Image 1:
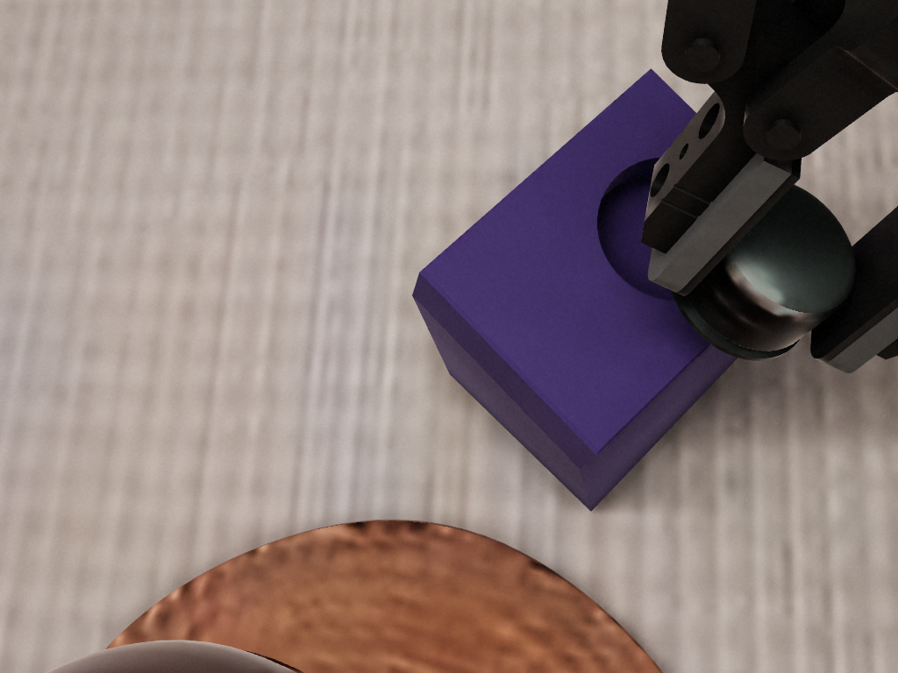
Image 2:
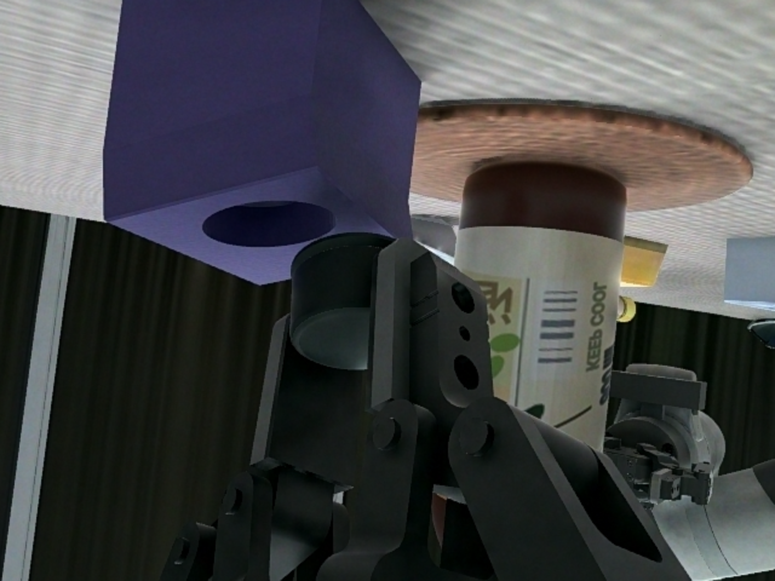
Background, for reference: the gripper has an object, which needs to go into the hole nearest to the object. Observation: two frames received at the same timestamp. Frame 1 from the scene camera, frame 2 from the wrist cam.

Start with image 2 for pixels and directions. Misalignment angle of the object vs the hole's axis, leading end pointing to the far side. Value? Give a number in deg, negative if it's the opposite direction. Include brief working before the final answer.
If it were straight, the object would be seen about 74° from end-on
It's seen about 56° from end-on
Its back end leans 74 - 56 = 18° to the near side, so its leading end points to the far side
Answer: 18
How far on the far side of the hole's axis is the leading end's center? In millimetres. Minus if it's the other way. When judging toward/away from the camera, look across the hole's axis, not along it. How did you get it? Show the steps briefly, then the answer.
Image 2: leading end at [357, 272], hole at [270, 226]
Image 1: leading end at [737, 289], hole at [671, 228]
Let g be the gap along the axis, d the offset away from image 2's camera, and s the offset to the right in image 2
s ≈ 18.5 mm
In image 2 it looks 11.4 mm out along the axis: 0.94 g + 0.34 d - 0.02 s = 11.4
In image 1 it looks -1.4 mm out along the axis: 0.43 g - 0.78 d - 0.46 s = -1.4
Solving: g = 13.2 mm, d = -1.8 mm
Answer: -1.8
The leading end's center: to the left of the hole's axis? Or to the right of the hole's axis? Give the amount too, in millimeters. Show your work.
Leading end at [357, 272], hole at [270, 226]
Gap along the axis ≈ 13.2 mm
Pushed straight in, it lands at [351, 217]
Its miss has a component of 81.2 px right
Scale that way ≈ 4.38 px/mm
Offset = 81.2 / 4.38 = 18.5 mm
Answer: Right, 18.5 mm
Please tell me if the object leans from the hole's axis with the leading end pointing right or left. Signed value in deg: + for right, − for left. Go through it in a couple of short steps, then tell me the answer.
Leading end at [357, 272]
10 mm back along its center line: [357, 310]
If it were straight, that would be at [361, 315]
The difference has a component of 4.4 px left
At about 4.56 px/mm, that's 4.4 / 4.56 = 1.0 mm
Its back end leans asin(1.0 / 10) = 6° that way, so its leading end points right
Answer: 6
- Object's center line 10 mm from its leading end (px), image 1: [766, 264]
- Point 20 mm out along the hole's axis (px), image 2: [277, 310]
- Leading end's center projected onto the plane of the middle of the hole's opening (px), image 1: [716, 309]
